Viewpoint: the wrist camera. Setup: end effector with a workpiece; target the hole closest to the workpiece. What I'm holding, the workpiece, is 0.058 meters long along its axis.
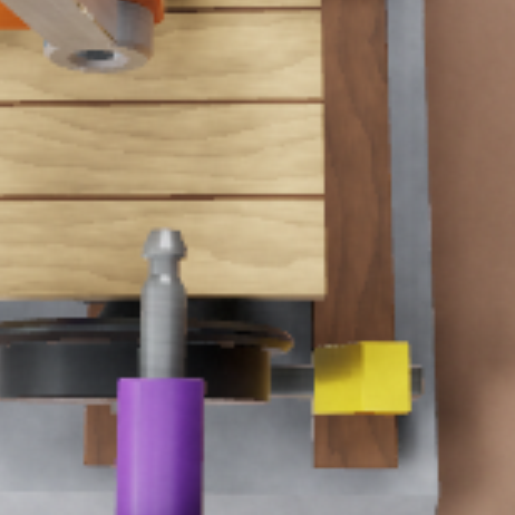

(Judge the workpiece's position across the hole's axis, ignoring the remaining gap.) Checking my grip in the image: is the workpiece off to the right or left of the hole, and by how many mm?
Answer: Right, 9.4 mm
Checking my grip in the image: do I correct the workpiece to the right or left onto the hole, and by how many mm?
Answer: Left, 9.4 mm
